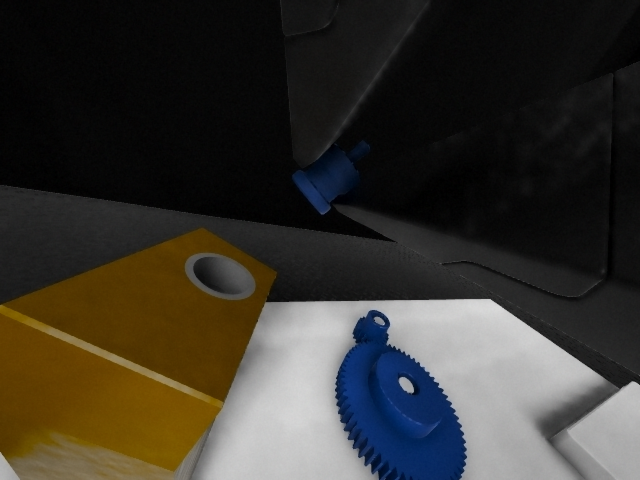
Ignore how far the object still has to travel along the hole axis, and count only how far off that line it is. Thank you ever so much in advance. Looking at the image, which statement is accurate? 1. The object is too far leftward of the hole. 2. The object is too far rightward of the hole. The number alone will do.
2
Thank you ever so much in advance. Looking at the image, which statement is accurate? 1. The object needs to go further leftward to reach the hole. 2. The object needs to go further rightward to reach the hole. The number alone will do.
1
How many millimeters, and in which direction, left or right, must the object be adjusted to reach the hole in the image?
9 mm, left
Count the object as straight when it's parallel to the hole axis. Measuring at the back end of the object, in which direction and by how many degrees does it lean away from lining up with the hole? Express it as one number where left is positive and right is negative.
-15.4°
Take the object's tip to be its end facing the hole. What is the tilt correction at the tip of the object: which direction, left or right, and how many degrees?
Right, 15.4°
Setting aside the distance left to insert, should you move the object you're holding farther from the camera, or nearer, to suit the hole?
Farther
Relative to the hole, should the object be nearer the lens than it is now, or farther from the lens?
Farther
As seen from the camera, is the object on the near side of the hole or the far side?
near
